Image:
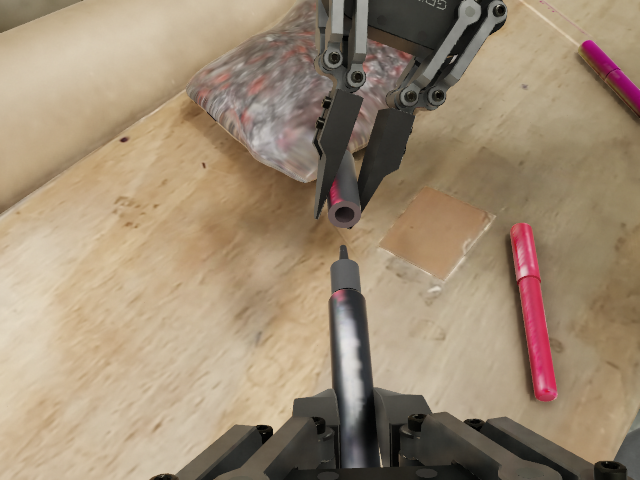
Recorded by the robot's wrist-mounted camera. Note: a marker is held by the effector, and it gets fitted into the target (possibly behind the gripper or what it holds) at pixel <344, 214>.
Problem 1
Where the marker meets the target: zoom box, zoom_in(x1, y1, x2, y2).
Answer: zoom_in(260, 170, 420, 330)
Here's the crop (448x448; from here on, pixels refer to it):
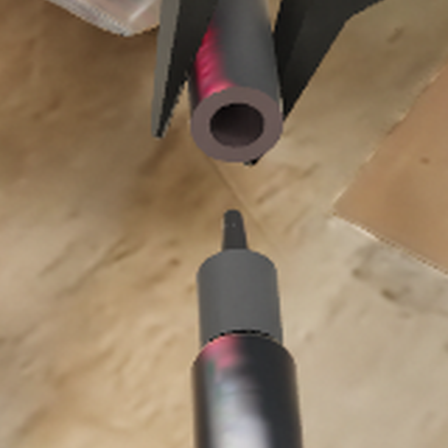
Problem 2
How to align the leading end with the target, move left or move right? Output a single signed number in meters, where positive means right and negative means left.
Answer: 0.002
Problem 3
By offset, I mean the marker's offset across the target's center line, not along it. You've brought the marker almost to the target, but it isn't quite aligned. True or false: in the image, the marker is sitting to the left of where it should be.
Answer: True
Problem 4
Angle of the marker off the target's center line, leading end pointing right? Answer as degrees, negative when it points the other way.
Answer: 1.0
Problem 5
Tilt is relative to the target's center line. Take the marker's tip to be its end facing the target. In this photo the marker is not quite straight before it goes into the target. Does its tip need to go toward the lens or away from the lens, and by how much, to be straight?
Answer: Away from the lens, 6.7°
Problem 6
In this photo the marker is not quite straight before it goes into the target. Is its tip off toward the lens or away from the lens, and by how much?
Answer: Toward the lens, 6.7°
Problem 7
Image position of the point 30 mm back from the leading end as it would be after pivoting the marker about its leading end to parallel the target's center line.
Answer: (245,354)
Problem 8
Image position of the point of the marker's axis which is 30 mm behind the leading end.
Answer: (243,372)
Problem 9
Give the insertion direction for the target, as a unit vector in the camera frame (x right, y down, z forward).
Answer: [-0.03, -0.62, 0.78]
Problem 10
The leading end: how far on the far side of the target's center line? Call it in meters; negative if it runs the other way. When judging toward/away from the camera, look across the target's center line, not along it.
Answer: -0.007
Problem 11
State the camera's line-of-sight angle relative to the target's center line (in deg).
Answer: 36.4 degrees
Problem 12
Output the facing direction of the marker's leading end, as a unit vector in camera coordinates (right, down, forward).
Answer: [-0.02, -0.71, 0.71]
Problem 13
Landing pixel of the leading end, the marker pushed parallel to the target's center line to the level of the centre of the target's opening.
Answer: (221,90)
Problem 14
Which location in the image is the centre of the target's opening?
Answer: (237,125)
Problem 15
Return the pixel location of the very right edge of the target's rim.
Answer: (264,122)
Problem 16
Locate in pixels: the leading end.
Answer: (232,214)
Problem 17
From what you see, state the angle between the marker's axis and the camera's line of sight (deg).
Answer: 45.8 degrees
